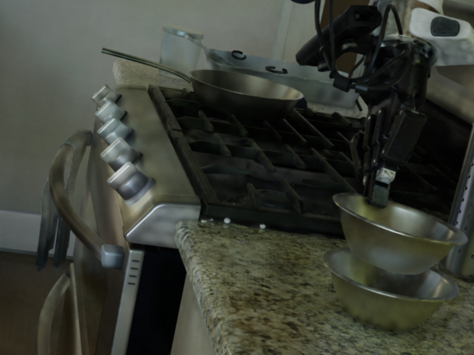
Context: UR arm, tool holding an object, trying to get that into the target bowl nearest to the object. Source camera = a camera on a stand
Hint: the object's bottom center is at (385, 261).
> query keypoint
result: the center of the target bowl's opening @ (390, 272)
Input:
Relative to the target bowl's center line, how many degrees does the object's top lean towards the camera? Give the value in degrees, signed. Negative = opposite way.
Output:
-3
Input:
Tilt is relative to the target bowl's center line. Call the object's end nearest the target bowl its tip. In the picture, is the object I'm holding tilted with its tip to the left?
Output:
Yes
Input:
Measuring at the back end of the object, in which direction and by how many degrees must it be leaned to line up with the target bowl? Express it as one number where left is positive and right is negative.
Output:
+4°
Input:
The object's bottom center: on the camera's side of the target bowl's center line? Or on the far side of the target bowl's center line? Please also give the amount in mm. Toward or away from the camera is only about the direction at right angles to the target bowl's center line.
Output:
Can't tell exactly from this view: probably between 0.0 mm and 15.0 mm to the far side. I'd look again from closer, or from another side.
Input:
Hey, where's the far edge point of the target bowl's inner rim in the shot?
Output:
(394, 255)
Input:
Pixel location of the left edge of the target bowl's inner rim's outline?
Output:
(329, 256)
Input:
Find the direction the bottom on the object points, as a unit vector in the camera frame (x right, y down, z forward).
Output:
[-0.27, 0.94, 0.21]
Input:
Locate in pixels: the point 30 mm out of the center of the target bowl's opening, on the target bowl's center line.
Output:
(397, 244)
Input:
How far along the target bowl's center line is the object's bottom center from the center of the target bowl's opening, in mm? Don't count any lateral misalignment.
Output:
8.5 mm
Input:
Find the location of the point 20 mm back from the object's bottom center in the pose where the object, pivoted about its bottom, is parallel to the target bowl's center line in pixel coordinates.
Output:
(390, 242)
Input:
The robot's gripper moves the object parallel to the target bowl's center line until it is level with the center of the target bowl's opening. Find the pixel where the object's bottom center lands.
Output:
(383, 268)
